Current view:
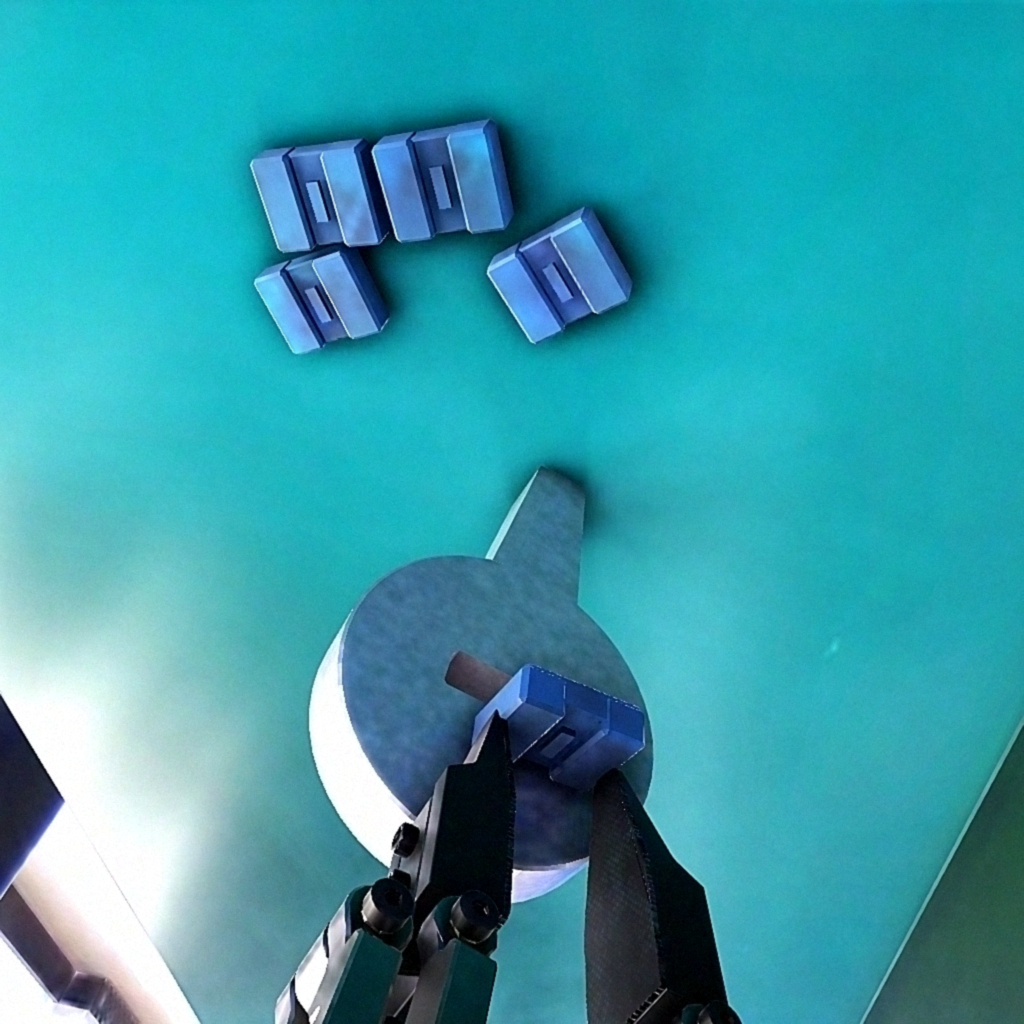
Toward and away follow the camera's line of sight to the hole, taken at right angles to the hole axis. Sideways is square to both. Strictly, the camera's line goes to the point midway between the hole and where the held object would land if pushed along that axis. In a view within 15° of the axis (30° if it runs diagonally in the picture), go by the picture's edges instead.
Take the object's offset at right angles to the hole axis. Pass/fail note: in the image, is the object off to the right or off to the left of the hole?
Off to the right

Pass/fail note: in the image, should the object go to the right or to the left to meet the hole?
To the left

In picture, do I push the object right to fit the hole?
No

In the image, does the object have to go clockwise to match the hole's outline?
Yes.

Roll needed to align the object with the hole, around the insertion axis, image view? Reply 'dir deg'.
cw 7

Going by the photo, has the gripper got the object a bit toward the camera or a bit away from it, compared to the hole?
A bit toward the camera, 8.4 mm.

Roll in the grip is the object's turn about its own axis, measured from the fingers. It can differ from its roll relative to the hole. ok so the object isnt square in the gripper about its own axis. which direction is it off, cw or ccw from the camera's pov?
ccw

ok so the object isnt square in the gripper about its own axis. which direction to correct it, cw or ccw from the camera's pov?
cw
